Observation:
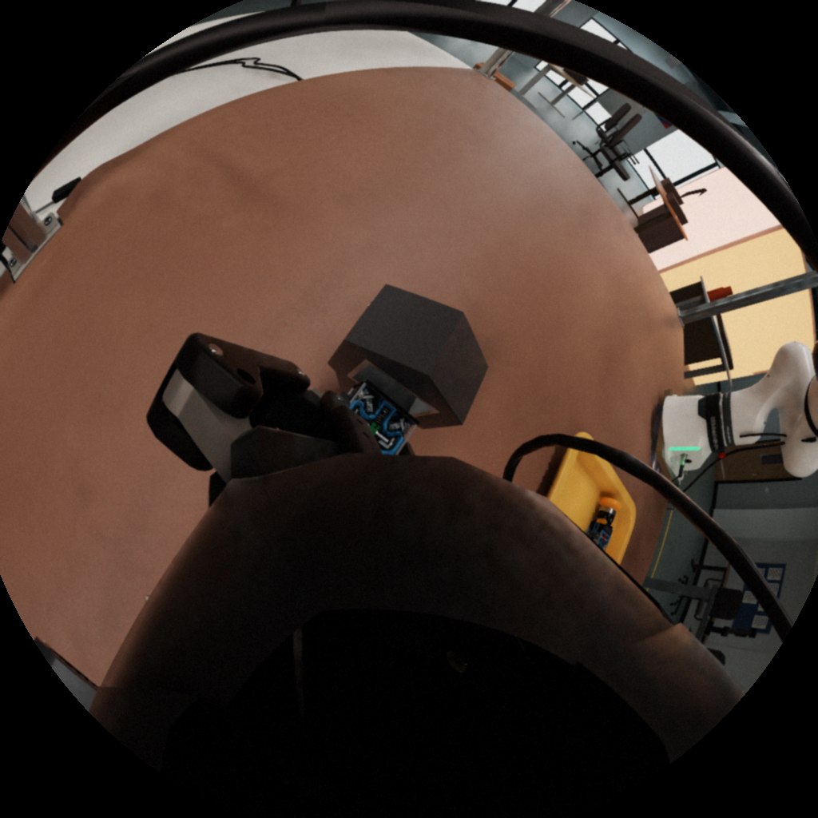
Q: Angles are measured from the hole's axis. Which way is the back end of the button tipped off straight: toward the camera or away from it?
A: The back end is tipped away from the camera.
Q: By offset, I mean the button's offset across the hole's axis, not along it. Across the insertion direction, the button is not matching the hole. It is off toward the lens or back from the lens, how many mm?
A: Back from the lens, 3.1 mm.
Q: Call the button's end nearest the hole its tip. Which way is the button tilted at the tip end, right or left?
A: Right
